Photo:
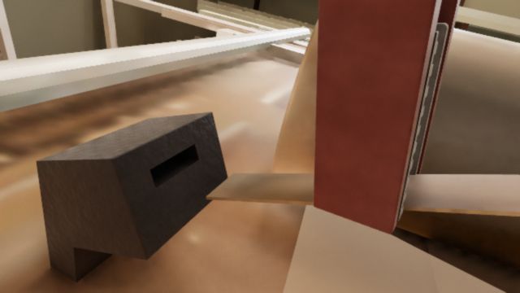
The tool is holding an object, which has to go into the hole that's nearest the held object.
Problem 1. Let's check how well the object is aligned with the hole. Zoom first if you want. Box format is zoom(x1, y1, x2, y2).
zoom(100, 53, 340, 293)
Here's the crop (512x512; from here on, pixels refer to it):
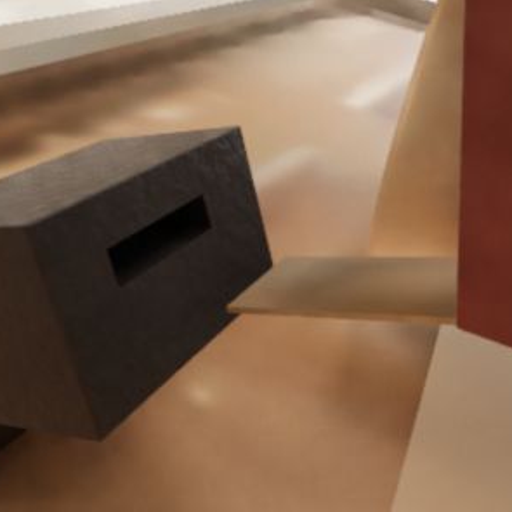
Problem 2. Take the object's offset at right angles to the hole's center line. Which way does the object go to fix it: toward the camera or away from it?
Toward the camera, 7.9 mm.
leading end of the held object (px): (258, 282)
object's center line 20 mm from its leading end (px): (372, 285)
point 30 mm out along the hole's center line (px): (330, 235)
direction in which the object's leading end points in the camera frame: [-0.89, 0.03, 0.46]
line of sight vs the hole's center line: 48 degrees
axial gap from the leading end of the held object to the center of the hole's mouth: 12.8 mm
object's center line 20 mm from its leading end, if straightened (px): (372, 285)
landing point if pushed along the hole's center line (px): (195, 280)
